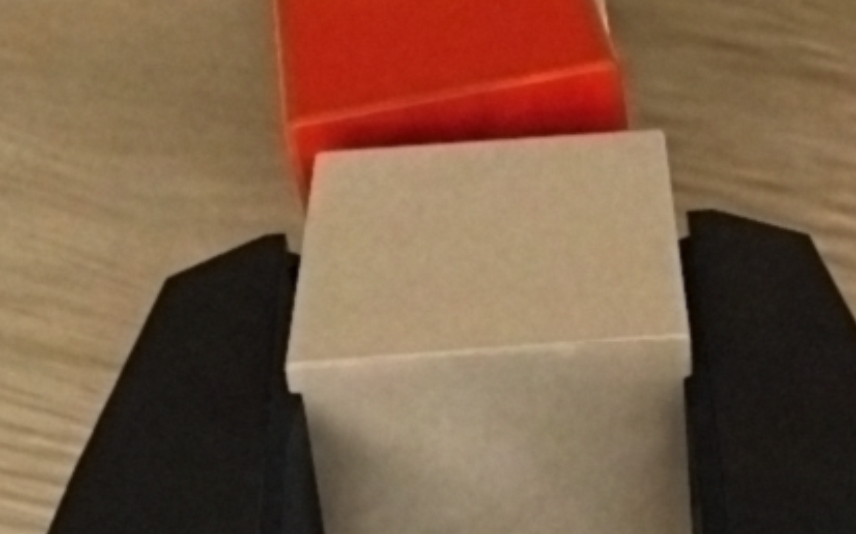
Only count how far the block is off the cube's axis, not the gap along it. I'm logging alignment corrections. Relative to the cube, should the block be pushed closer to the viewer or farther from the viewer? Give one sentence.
It should be pushed closer to the viewer.
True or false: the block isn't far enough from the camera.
False
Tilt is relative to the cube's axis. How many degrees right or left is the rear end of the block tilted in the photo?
7° left.
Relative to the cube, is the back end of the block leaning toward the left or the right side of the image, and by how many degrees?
Toward the left side, 7 degrees
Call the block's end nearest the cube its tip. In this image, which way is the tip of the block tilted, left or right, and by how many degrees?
Right, 7 degrees
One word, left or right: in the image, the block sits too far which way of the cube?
right
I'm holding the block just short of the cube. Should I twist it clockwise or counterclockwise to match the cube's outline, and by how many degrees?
Counterclockwise, 4 degrees.
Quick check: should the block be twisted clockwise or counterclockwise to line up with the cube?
counterclockwise
